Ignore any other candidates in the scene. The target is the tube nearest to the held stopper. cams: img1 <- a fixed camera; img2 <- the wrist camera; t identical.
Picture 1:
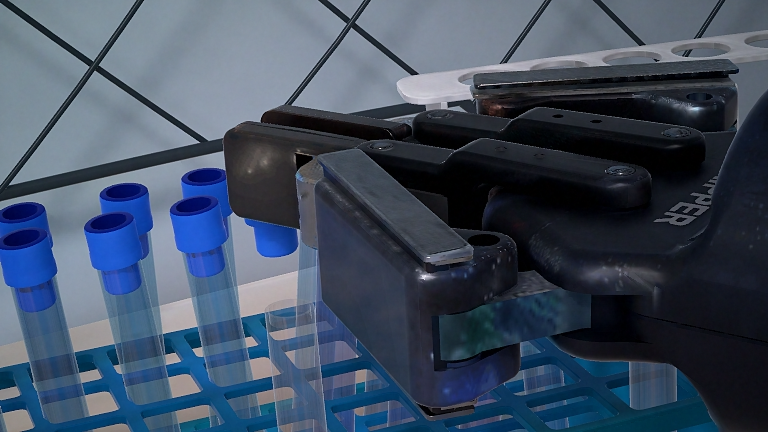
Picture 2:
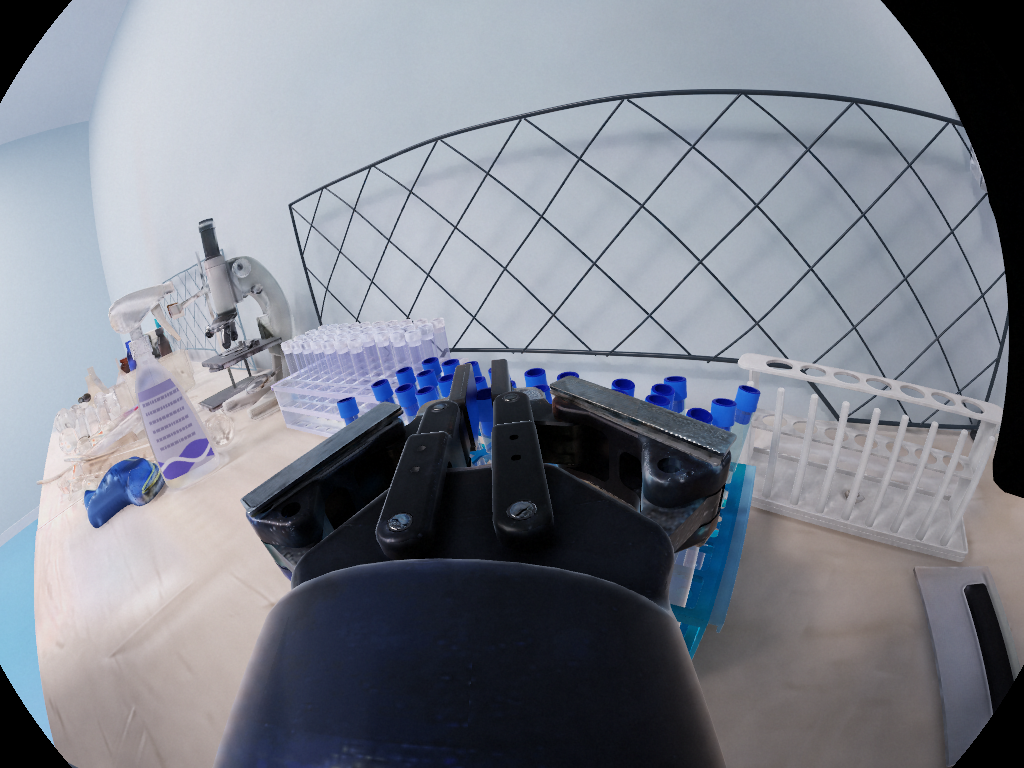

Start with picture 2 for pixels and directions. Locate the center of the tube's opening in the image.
(490, 461)
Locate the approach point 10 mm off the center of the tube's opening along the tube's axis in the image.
(486, 442)
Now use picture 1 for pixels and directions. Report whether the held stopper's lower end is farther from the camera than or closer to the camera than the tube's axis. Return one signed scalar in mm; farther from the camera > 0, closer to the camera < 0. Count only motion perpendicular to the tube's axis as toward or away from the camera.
+5.7
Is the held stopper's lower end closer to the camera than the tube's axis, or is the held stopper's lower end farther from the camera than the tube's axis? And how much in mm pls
5.7 mm farther
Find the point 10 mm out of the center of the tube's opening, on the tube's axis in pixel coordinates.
(285, 269)
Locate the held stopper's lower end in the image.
(278, 250)
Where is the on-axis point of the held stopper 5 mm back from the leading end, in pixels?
(275, 230)
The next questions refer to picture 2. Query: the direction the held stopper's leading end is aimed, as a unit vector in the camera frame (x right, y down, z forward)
[0.15, 0.92, 0.37]
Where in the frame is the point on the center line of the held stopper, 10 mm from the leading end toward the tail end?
(489, 411)
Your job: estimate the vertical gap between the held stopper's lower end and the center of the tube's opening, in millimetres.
12.6
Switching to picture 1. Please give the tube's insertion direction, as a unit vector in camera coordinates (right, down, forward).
[0.08, 0.94, 0.34]
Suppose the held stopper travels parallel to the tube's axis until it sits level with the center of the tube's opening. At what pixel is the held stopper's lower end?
(283, 299)
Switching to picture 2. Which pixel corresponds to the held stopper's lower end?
(493, 431)
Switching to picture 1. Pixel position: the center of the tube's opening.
(289, 308)
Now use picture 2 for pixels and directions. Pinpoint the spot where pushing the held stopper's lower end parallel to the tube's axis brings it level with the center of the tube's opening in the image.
(497, 454)
